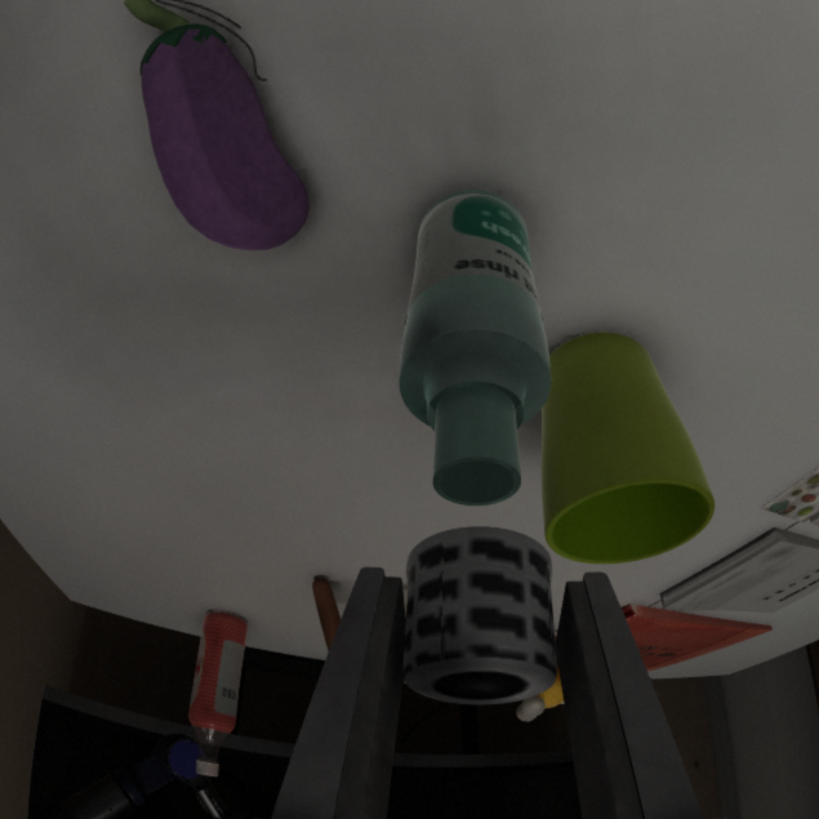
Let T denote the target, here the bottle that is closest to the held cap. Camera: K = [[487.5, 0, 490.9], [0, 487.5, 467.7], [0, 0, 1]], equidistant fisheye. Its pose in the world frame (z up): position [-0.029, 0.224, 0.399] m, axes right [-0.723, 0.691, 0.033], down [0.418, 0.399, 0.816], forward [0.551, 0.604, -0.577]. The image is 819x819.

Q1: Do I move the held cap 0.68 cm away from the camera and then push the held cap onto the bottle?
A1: No. Tilt the held cap's tail end 8° away from the camera, pivoting on its leading end. Then make that move, and guide it straight on.
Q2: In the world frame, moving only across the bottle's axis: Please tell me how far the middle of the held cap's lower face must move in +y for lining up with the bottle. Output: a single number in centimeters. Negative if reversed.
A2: +0.48
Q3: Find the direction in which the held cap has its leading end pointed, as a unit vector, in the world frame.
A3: [0.09, 0.11, -0.99]
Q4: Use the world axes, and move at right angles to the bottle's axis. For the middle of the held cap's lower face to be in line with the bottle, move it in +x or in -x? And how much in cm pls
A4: +x, 0.48 cm
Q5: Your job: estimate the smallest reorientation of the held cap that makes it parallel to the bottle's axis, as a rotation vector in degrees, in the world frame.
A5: [-7, 5, 0]
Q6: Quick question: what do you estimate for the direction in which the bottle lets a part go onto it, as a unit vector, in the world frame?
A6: [0.00, 0.00, -1.00]
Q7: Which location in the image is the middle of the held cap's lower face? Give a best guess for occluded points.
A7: x=479, y=569
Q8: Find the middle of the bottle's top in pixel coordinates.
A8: x=477, y=483
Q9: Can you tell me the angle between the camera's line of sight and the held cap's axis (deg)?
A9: 58°
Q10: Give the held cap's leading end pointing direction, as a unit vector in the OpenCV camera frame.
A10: [-0.02, -0.72, 0.69]
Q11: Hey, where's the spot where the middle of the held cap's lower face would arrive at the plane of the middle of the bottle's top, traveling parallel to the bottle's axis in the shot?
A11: x=477, y=465
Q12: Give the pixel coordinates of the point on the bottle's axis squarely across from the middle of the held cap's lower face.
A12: x=479, y=582
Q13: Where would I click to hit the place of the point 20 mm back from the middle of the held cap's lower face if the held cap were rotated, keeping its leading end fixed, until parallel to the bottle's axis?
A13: x=481, y=673
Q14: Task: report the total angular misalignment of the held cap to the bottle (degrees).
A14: 8°
